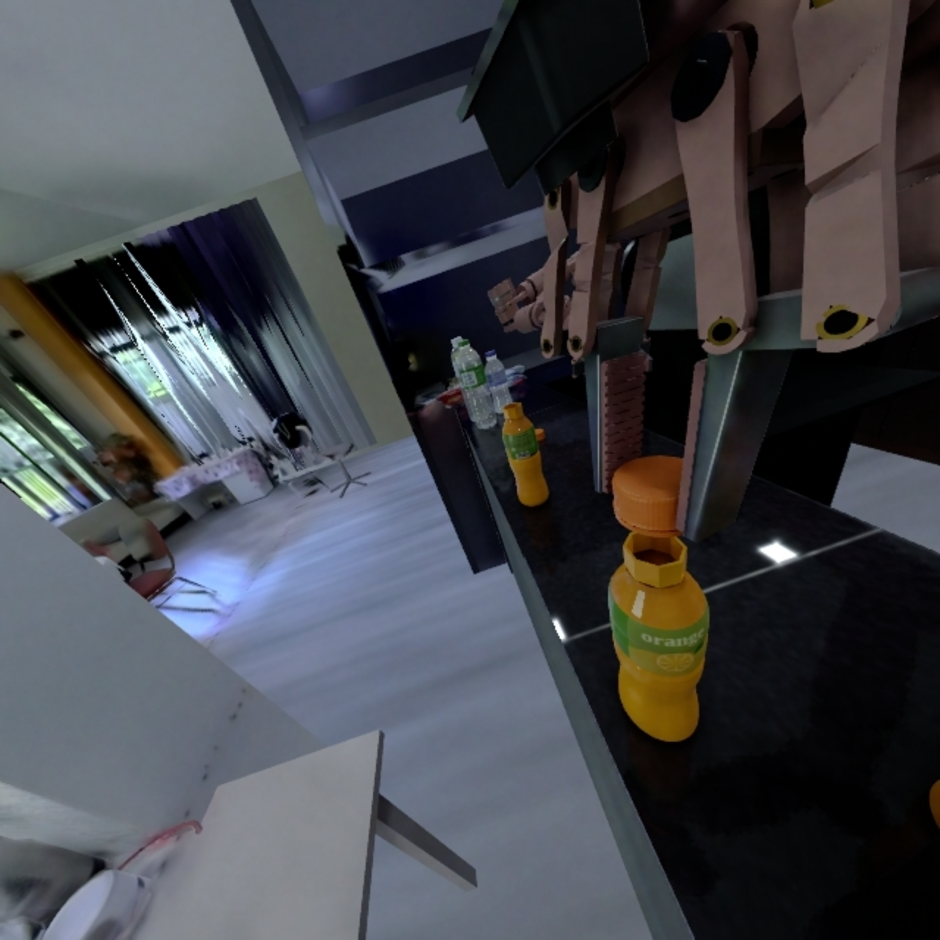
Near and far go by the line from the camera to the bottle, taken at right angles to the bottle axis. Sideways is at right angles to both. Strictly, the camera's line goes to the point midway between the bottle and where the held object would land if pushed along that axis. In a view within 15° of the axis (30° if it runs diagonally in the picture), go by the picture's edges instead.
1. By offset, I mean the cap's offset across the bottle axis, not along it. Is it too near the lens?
Yes

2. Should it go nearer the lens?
No

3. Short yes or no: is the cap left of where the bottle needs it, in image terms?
No

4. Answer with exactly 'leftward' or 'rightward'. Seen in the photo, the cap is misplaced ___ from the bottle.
rightward

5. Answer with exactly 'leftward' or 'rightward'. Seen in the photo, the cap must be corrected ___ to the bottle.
leftward
